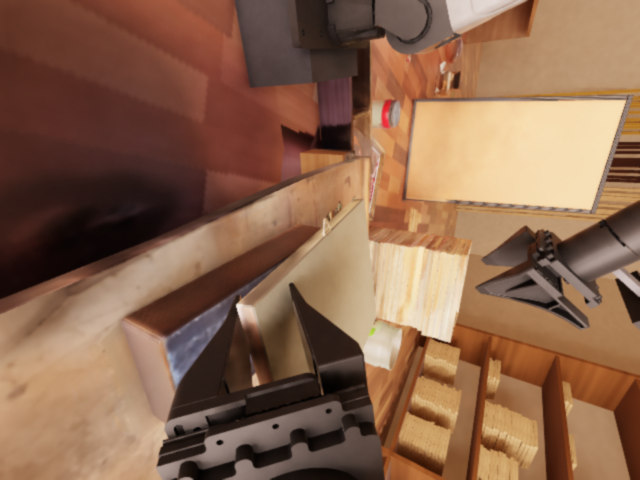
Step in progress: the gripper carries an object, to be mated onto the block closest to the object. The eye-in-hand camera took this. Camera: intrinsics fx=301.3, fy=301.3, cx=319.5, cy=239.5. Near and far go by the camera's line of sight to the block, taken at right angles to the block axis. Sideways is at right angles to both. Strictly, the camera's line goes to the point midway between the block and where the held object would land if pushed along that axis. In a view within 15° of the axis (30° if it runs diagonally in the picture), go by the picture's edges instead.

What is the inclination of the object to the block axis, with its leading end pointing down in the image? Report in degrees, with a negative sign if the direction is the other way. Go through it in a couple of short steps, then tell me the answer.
Leading end at (328, 311)
10 mm back along its center line: (337, 312)
If it were straight, that would be at (337, 314)
The difference has a component of 1.9 px up in the image
At about 1.08 px/mm, that's 1.9 / 1.08 = 1.8 mm
Its tail end leans asin(1.8 / 10) = 10° that way, so its leading end points down in the image
So: 10
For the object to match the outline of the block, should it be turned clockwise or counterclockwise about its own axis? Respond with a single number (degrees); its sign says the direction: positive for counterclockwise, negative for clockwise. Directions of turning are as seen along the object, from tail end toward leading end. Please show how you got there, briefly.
Across its leading end, its midline runs from (314, 233) to (339, 375)
Matched to the block, that would run from (315, 232) to (338, 377)
So it's rolled about 1° counterclockwise
So: -1
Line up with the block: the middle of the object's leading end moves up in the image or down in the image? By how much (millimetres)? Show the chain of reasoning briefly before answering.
Leading end at (328, 311), block at (276, 309)
Gap along the axis ≈ 53.3 mm
Pushed straight on, it lands at (283, 296)
Its miss has a component of 14.5 px up in the image
Scale that way ≈ 1.0 px/mm
Offset = 14.5 / 1.0 = 14.5 mm
So: 14.5 mm down
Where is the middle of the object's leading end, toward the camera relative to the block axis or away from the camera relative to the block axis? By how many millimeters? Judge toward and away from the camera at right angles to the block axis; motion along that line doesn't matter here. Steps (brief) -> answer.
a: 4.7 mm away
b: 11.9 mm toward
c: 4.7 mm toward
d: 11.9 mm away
Leading end at (328, 311), block at (276, 309)
Gap along the axis ≈ 53.3 mm
Pushed straight on, it lands at (283, 296)
Its miss has a component of 2.4 px away from the camera
Scale that way ≈ 0.51 px/mm
Offset = 2.4 / 0.51 = 4.7 mm
So: a
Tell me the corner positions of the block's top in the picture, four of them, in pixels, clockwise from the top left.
(158, 341), (330, 226), (331, 295), (188, 444)
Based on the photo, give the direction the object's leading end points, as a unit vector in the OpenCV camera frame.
[-0.91, -0.01, 0.43]
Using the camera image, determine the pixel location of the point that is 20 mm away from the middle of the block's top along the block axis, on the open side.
(292, 315)
